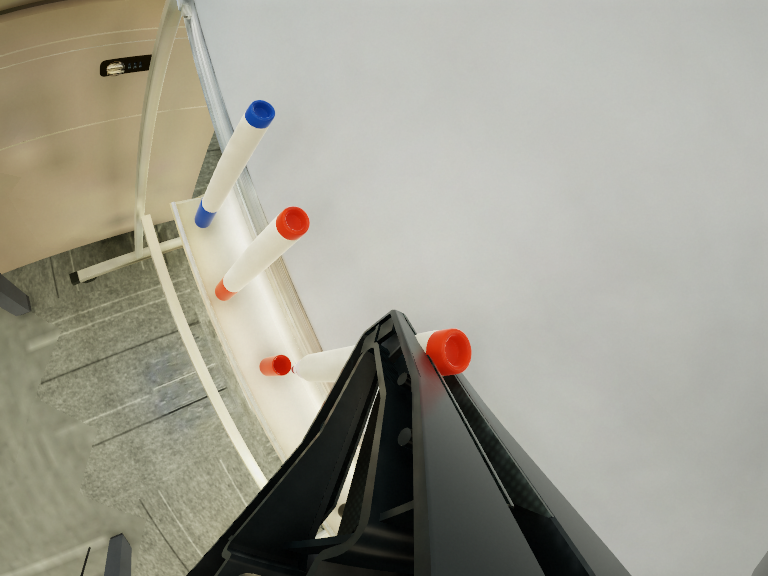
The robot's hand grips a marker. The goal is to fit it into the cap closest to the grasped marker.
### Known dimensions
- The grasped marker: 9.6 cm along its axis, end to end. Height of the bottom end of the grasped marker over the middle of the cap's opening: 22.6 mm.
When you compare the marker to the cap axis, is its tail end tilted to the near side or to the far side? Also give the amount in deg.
Near side, 1 degree
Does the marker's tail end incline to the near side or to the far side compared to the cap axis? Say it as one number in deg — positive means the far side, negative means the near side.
-1
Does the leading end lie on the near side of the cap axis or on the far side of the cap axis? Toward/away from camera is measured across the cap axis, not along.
Near side
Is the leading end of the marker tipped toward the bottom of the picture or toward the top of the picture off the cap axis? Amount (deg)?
0 degrees
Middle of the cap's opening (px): (281, 365)
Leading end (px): (292, 369)
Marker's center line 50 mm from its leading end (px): (349, 364)
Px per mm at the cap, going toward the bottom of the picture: 2.0
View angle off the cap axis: 21 degrees
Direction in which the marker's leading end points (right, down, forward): [-0.58, 0.23, 0.78]
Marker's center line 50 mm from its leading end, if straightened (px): (352, 364)
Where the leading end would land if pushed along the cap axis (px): (275, 371)
